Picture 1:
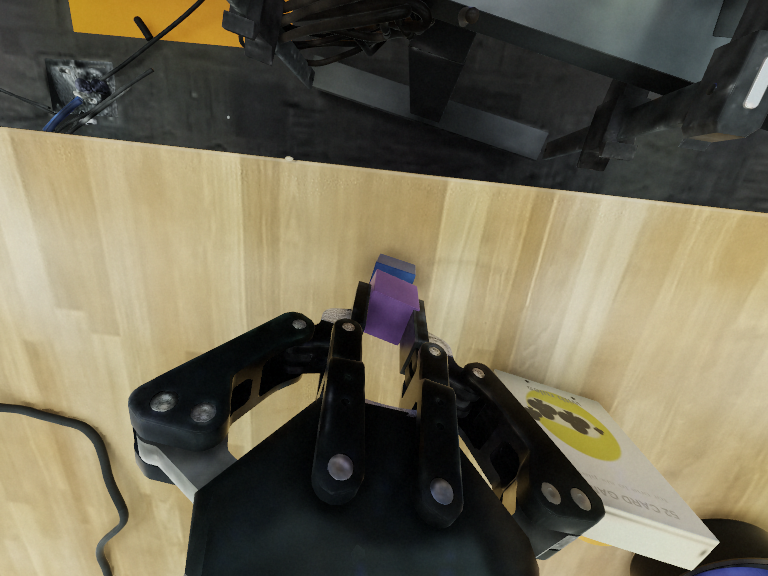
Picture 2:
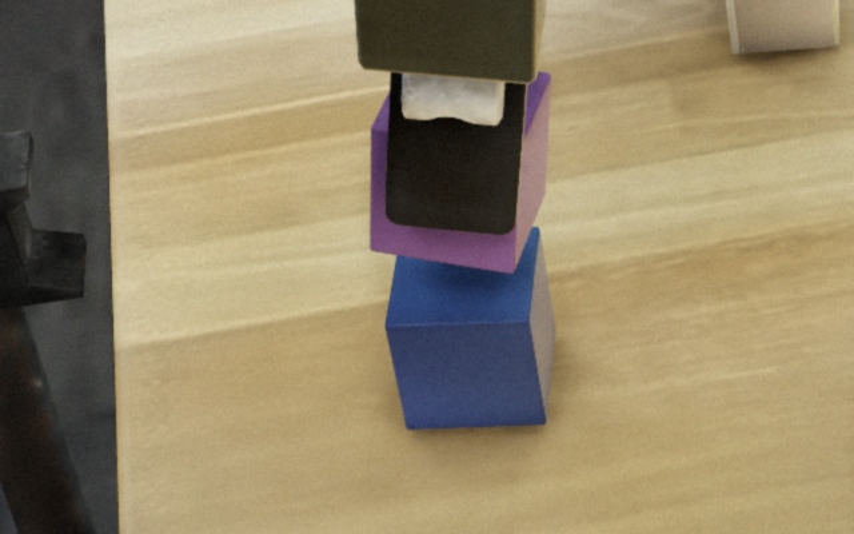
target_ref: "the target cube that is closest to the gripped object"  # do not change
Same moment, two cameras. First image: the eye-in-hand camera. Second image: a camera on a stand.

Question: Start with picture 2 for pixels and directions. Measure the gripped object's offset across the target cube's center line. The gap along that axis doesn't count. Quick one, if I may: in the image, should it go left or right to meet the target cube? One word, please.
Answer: left
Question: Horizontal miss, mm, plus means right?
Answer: 1 mm
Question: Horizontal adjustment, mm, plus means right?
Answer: -1 mm
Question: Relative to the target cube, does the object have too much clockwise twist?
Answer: Yes.
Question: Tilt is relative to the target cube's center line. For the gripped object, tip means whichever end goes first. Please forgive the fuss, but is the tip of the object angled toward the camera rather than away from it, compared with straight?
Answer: Yes
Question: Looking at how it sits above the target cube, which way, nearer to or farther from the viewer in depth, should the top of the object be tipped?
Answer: Toward the viewer
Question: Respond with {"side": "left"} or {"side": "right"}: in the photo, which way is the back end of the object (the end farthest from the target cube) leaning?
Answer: {"side": "right"}
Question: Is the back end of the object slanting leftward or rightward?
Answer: It slants rightward.
